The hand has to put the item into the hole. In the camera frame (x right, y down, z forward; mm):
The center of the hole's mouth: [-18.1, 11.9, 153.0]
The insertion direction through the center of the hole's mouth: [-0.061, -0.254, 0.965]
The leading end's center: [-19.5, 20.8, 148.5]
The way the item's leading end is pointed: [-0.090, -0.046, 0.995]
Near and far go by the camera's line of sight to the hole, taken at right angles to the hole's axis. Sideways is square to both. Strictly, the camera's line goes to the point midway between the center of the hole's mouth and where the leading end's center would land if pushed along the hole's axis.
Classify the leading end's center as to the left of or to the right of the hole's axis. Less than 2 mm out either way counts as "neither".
neither
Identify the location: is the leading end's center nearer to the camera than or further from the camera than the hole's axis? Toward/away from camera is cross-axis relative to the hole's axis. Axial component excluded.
Further
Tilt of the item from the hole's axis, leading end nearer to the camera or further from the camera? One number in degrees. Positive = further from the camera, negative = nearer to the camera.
+12
